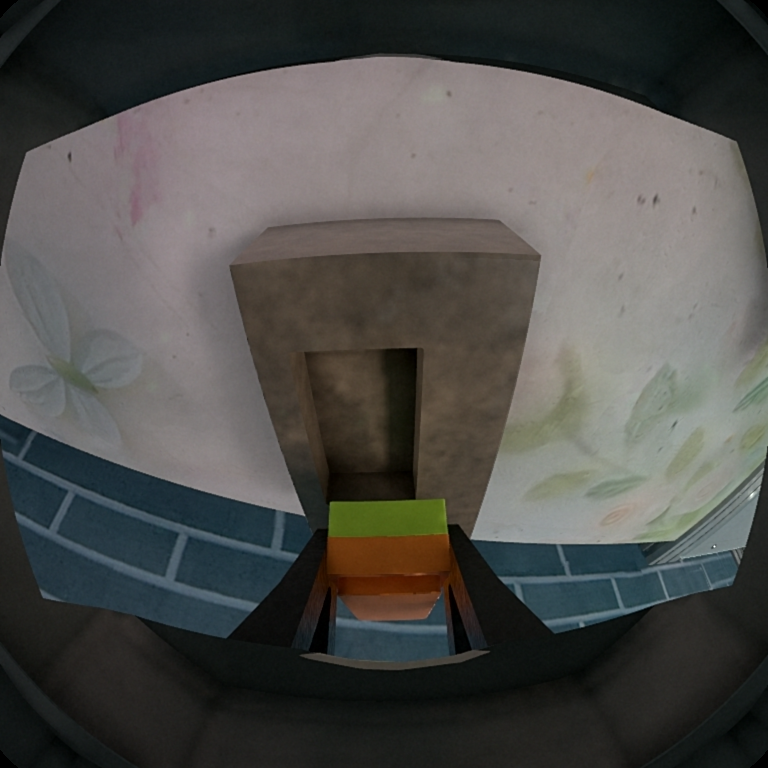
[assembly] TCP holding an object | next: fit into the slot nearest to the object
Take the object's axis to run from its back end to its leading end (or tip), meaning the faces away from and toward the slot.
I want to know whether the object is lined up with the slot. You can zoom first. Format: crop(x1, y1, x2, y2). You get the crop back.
crop(100, 180, 500, 580)
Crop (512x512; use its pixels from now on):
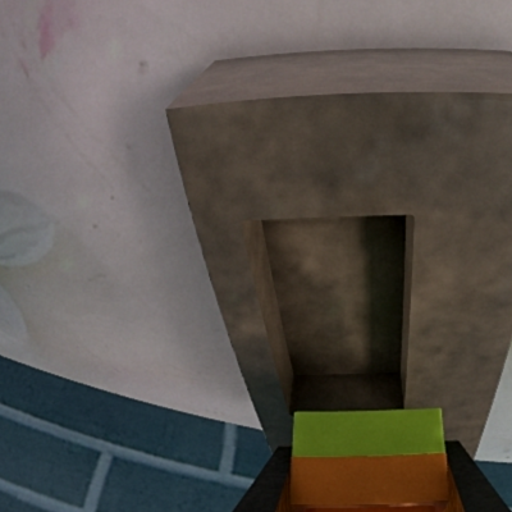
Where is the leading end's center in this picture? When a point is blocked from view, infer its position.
(370, 459)
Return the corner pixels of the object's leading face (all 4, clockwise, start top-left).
(293, 411), (441, 407), (419, 488), (325, 491)
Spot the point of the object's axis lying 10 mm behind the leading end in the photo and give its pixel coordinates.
(371, 495)
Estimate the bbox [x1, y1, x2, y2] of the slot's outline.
[240, 214, 414, 415]
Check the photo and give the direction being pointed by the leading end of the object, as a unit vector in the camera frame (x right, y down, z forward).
[-0.01, -0.73, 0.69]
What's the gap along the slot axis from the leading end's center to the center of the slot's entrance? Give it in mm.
11.8 mm
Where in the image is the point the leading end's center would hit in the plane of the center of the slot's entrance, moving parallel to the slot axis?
(369, 422)
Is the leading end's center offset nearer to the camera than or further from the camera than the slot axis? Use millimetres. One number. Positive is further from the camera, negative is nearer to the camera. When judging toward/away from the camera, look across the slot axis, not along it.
35.7
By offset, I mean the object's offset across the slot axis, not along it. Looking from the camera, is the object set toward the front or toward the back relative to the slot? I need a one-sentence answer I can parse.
It is set toward the back.
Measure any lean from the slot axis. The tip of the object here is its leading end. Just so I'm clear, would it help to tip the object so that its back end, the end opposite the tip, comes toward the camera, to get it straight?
Yes
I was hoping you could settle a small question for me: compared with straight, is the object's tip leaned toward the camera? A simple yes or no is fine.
Yes
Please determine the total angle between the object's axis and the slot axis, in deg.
8 degrees
